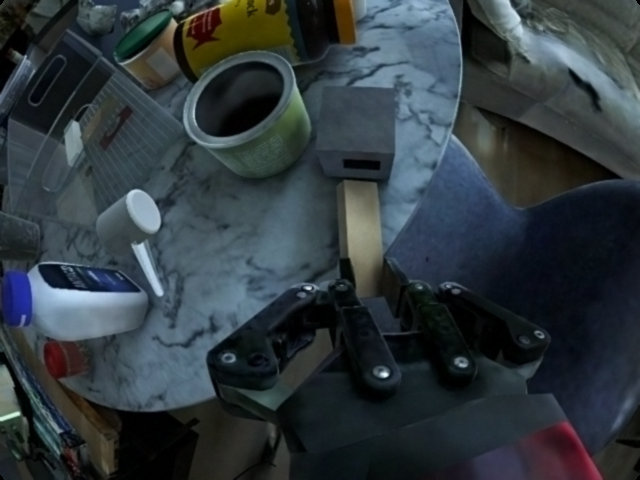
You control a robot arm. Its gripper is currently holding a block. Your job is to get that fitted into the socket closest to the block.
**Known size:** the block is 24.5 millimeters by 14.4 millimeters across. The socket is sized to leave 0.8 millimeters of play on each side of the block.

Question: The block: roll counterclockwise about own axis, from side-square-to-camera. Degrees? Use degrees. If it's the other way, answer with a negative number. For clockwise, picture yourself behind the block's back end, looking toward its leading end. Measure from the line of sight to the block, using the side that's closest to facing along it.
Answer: -25

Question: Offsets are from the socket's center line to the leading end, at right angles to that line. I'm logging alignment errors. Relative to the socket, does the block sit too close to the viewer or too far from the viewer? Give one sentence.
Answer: It sits too far from the viewer.

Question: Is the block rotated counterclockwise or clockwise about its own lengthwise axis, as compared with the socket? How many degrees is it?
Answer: 26° clockwise

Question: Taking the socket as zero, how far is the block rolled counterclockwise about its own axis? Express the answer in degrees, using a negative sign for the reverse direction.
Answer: -26

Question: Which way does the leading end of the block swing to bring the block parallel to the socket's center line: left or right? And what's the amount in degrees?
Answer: 8° right

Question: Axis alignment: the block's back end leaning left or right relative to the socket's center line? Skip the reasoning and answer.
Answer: right

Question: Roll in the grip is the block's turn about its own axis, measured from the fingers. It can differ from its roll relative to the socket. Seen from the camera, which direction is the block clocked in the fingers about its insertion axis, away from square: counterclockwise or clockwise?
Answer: clockwise

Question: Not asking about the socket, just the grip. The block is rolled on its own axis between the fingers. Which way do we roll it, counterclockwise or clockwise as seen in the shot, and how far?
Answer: Counterclockwise, 15°

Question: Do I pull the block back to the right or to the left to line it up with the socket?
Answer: right

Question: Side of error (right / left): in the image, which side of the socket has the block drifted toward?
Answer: Left
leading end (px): [356, 184]
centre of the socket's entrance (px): [361, 164]
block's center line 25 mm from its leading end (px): [359, 220]
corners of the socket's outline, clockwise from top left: [341, 158], [381, 161], [380, 170], [343, 168]
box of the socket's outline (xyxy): [341, 158, 381, 170]
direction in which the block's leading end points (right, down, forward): [-0.04, -0.99, 0.13]
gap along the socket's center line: 13.6 mm
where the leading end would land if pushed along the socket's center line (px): [357, 166]
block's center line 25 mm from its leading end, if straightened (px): [353, 220]
